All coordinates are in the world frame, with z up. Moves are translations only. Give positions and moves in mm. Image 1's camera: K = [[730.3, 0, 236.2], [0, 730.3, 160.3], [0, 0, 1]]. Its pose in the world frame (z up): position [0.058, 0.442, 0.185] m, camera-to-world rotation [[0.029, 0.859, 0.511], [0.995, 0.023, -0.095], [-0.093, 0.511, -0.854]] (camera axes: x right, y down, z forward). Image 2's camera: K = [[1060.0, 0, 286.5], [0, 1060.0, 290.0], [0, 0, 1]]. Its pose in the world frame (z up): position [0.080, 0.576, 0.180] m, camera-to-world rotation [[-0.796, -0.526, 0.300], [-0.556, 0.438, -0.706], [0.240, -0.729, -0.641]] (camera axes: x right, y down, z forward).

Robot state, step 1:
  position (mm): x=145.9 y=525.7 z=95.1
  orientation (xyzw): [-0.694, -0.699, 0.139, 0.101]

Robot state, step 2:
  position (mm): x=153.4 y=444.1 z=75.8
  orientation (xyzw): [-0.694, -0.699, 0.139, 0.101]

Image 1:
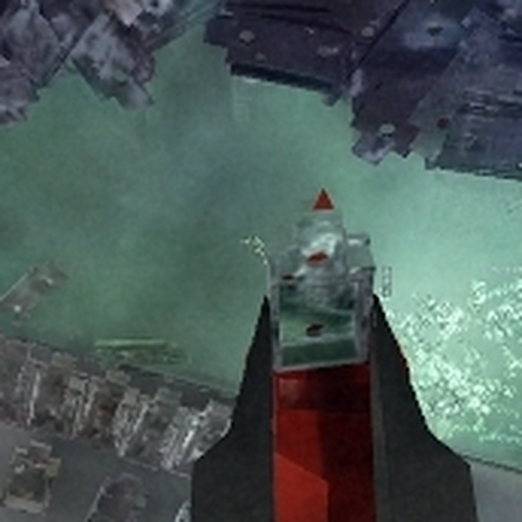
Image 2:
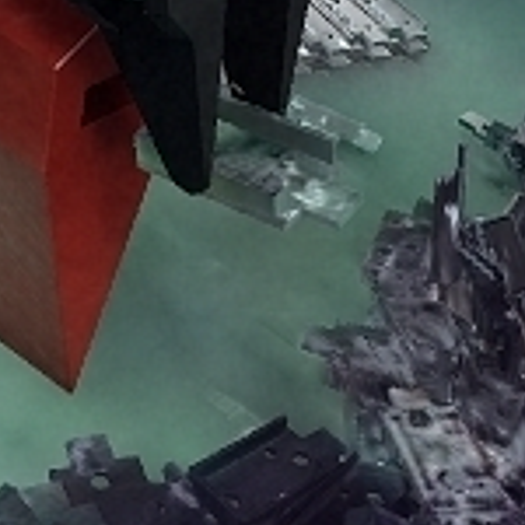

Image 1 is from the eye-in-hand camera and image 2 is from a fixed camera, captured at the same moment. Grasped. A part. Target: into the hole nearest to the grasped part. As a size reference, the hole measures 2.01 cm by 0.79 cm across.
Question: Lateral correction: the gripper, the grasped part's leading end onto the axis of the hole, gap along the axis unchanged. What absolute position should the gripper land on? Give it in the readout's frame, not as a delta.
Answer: x=153.4 y=446.4 z=78.7
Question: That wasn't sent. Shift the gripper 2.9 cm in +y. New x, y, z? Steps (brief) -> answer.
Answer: Now at x=153.4 y=444.1 z=75.8
Move by x=0.0 y=29.0 z=0.0
x: 153.4 + 0.0 = 153.4
y: 444.1 + 29.0 = 473.1
z: 75.8 + 0.0 = 75.8
=> x=153.4 y=473.1 z=75.8
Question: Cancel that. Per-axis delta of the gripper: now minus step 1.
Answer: x=7.5 y=-81.6 z=-19.3
